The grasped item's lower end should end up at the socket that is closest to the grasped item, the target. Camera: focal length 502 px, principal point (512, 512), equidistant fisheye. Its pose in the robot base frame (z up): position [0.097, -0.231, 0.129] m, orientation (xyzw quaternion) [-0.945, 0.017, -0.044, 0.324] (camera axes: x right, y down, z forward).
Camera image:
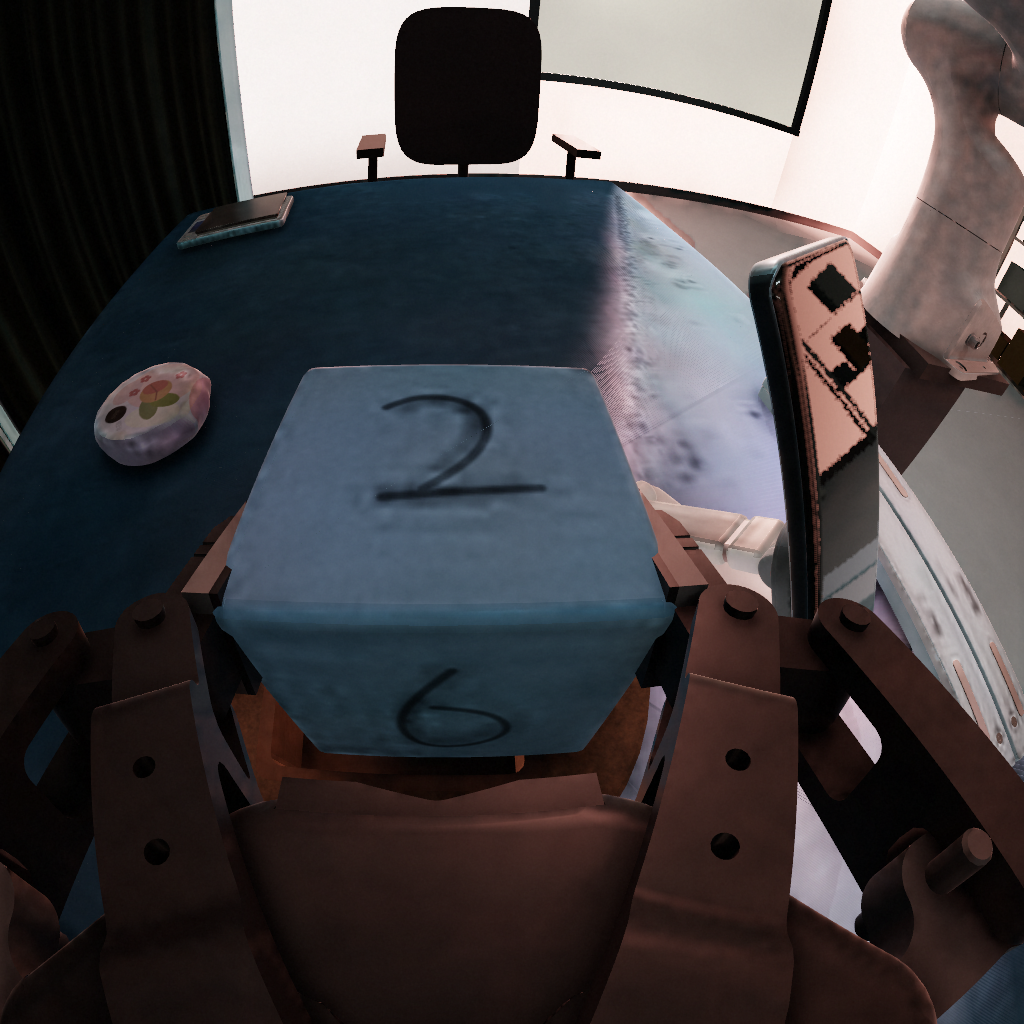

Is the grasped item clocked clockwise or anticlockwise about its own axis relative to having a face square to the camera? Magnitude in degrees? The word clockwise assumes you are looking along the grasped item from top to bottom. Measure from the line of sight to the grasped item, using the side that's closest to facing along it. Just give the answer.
3° clockwise
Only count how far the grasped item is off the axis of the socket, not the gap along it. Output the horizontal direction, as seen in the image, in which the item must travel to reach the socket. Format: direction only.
left
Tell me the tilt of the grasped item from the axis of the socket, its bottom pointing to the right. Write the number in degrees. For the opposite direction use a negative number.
-2
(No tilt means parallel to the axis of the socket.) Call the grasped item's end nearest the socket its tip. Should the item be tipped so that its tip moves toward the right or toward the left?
Its tip should move toward the right.
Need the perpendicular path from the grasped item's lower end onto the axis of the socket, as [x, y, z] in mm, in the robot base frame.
[-16.1, -1.4, 0.0]
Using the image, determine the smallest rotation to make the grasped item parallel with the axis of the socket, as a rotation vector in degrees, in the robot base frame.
[6, 0, 0]
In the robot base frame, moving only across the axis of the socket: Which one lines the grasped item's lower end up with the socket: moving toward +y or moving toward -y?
-y
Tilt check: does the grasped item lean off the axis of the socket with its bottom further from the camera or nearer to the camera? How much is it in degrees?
6° nearer
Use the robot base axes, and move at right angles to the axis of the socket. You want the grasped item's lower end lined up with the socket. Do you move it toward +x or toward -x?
-x
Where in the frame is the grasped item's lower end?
(448, 637)
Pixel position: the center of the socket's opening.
(395, 652)
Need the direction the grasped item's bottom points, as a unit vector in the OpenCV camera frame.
[-0.07, 0.69, 0.72]
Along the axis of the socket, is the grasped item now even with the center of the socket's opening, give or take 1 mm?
No
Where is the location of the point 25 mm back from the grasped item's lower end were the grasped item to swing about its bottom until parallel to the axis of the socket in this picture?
(444, 596)
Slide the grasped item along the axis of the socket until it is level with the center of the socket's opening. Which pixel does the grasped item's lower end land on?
(449, 648)
